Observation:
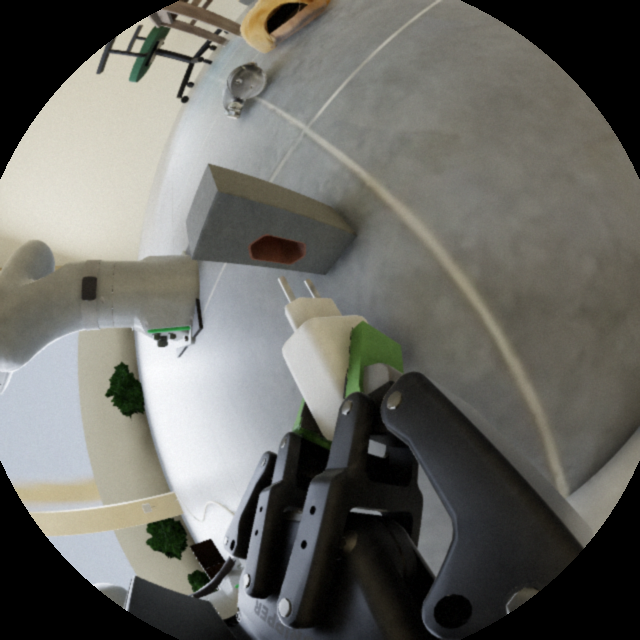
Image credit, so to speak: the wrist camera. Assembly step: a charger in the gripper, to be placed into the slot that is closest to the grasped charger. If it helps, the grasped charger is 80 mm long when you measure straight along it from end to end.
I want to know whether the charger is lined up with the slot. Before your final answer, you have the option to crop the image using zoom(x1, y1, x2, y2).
zoom(180, 190, 370, 380)
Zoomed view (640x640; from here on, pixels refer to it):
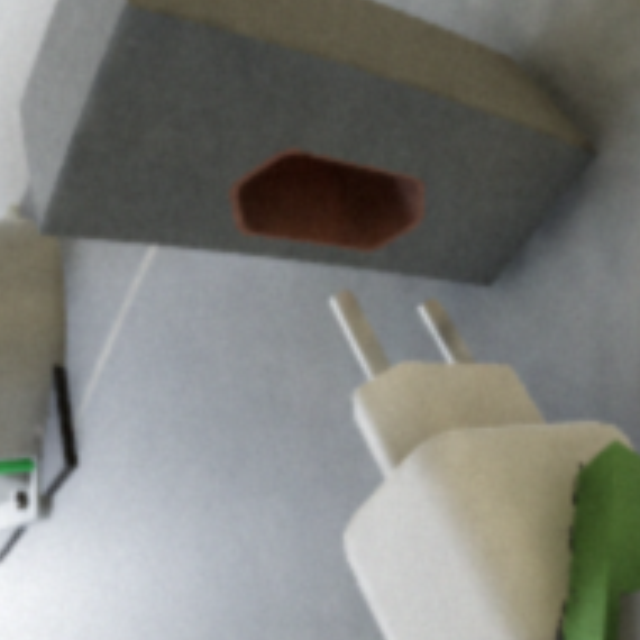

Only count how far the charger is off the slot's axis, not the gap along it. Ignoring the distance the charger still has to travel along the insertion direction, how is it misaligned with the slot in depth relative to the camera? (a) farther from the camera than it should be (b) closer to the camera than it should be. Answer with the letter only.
a

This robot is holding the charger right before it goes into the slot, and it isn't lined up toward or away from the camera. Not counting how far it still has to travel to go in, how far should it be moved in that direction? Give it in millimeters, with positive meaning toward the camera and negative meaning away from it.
+13.6 mm
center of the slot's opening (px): [333, 204]
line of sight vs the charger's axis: 57°
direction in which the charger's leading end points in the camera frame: [-0.46, -0.81, 0.37]
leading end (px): [387, 302]
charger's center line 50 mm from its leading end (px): [542, 579]
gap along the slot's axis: 0.0115 m
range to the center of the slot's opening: 12.6 cm
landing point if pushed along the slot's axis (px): [359, 254]
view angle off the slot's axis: 47°

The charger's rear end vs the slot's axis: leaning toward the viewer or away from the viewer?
away

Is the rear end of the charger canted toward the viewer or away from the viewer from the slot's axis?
away

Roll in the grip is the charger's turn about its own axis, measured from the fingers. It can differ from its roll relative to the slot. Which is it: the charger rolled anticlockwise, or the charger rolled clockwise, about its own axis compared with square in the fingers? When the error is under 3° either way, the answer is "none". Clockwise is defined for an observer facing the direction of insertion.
none
